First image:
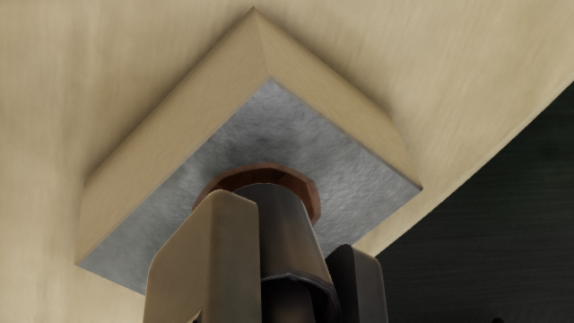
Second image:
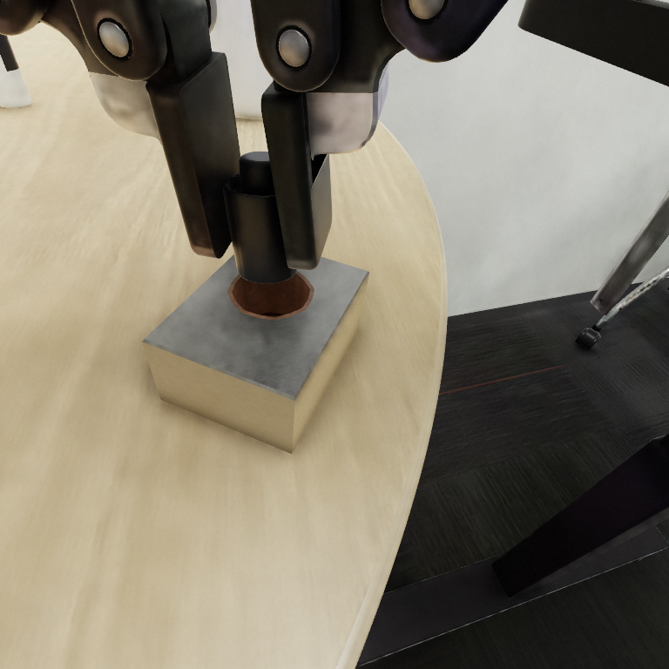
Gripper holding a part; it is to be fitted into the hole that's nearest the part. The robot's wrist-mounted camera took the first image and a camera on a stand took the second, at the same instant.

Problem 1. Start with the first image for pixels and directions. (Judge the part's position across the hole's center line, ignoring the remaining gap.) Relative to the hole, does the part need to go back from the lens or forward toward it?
Back from the lens, 3 mm.
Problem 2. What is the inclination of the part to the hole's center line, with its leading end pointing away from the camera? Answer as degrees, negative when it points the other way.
7
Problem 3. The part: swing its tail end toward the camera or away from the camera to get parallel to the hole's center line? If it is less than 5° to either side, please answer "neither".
away
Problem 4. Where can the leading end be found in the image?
(260, 220)
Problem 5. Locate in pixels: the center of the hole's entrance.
(257, 212)
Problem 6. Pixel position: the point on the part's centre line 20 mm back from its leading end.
(275, 307)
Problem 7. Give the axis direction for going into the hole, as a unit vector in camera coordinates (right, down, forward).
[-0.15, -0.64, 0.76]
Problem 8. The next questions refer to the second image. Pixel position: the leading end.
(267, 268)
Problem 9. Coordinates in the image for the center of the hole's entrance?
(271, 290)
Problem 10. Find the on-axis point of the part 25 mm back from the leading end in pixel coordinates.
(262, 171)
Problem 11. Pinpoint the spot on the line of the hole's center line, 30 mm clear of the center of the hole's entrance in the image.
(270, 183)
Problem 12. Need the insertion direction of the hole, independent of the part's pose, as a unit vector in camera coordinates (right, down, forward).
[-0.10, 0.71, 0.70]
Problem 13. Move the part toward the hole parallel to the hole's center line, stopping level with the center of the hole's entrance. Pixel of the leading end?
(267, 283)
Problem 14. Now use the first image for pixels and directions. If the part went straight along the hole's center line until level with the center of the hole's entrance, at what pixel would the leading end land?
(256, 199)
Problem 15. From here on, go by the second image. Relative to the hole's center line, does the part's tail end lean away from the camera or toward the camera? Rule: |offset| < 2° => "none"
away
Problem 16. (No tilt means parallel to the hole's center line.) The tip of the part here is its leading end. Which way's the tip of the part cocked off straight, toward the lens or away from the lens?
Toward
